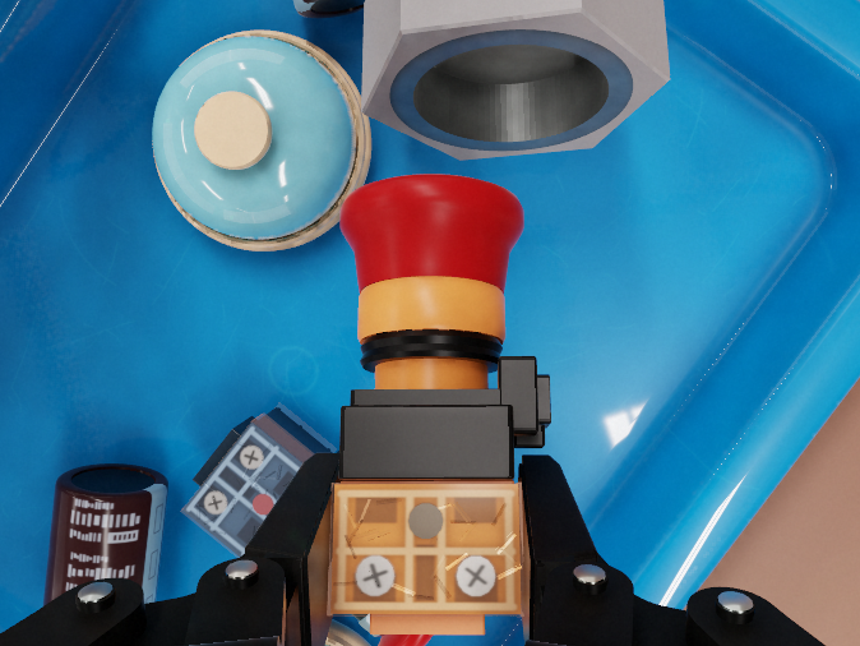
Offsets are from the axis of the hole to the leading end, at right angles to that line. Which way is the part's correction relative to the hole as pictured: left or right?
Right
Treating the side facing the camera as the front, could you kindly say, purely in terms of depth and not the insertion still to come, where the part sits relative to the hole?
In front of it
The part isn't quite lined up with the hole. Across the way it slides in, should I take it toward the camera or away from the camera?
away
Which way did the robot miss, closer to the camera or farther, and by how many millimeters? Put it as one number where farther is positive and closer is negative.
-3 mm
